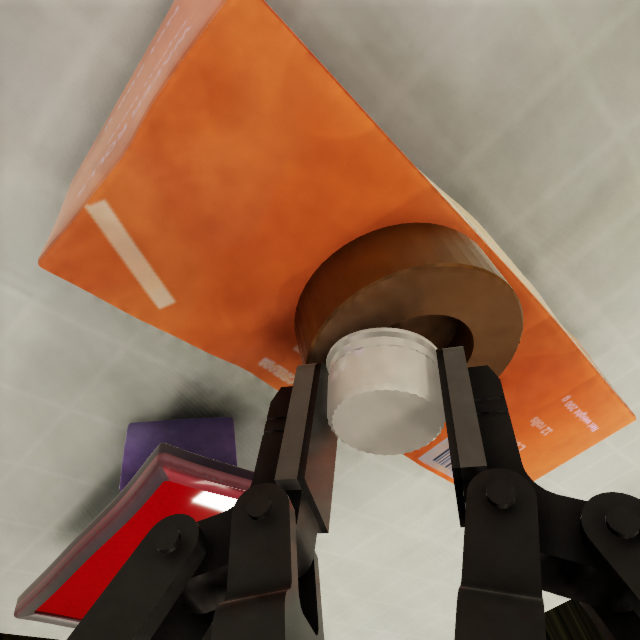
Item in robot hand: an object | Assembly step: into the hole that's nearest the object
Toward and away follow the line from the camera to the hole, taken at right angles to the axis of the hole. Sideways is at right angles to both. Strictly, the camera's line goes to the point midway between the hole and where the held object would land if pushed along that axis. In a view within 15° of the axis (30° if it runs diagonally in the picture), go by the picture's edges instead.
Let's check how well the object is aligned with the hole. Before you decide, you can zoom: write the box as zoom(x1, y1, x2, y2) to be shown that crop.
zoom(210, 150, 570, 510)
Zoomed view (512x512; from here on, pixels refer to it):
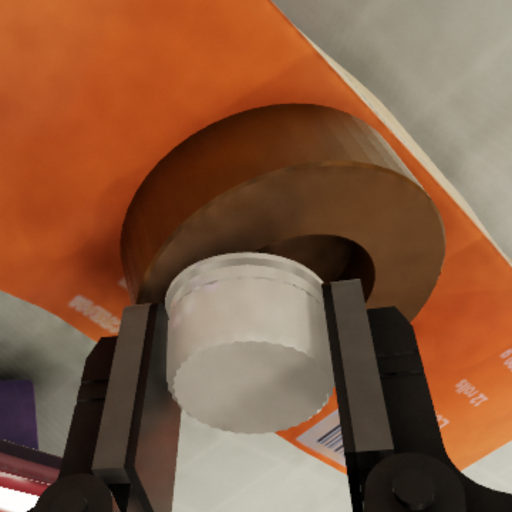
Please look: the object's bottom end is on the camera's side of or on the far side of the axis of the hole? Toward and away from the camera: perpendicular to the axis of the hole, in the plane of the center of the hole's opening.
camera's side
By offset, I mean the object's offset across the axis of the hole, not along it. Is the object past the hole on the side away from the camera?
No
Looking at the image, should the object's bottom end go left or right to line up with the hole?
right
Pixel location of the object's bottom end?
(247, 309)
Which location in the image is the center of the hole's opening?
(293, 296)
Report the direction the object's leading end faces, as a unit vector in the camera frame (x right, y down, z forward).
[0.08, -0.65, 0.75]
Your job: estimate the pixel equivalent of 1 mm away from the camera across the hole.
3.3
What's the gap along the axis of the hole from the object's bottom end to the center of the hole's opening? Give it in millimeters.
4.9 mm
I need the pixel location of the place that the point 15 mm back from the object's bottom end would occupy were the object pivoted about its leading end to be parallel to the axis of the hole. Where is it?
(271, 369)
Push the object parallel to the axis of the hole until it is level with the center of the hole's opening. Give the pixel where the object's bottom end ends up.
(240, 292)
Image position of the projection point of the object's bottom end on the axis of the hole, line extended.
(302, 313)
